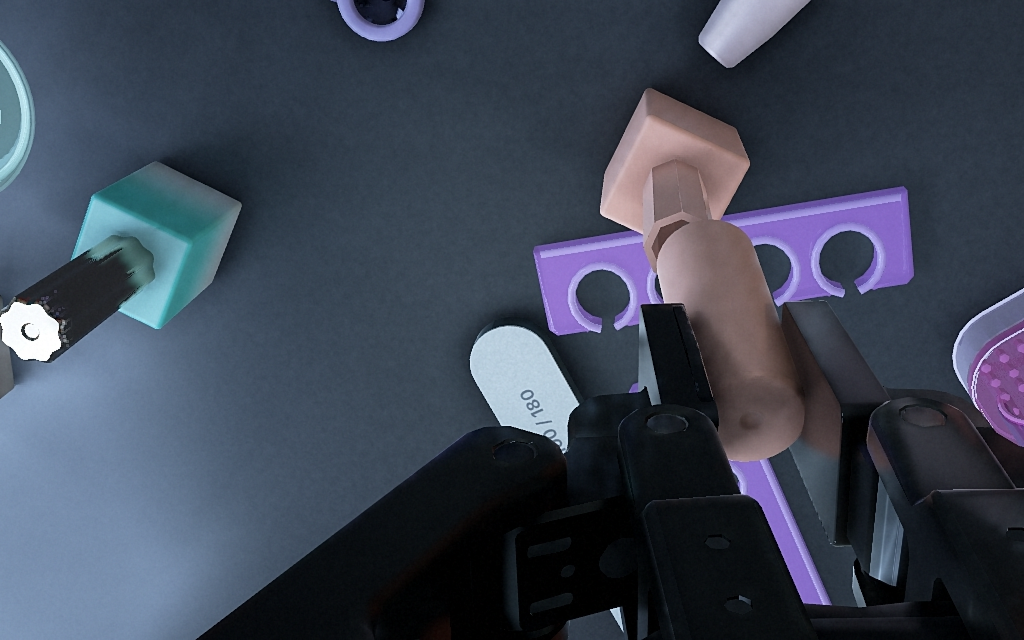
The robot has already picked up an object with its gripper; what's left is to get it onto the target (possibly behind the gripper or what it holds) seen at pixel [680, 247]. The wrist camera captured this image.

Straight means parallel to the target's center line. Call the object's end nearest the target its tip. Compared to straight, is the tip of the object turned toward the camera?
Yes
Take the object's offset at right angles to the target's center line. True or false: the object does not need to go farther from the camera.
True
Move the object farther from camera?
No
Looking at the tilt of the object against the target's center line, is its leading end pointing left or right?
left
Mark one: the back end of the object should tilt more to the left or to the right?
left
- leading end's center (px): [706, 263]
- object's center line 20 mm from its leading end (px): [723, 322]
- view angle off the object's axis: 31°
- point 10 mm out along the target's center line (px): [682, 264]
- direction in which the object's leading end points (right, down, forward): [0.01, -0.53, 0.85]
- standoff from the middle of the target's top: 3.7 mm
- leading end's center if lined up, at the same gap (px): [681, 253]
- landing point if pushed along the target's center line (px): [704, 257]
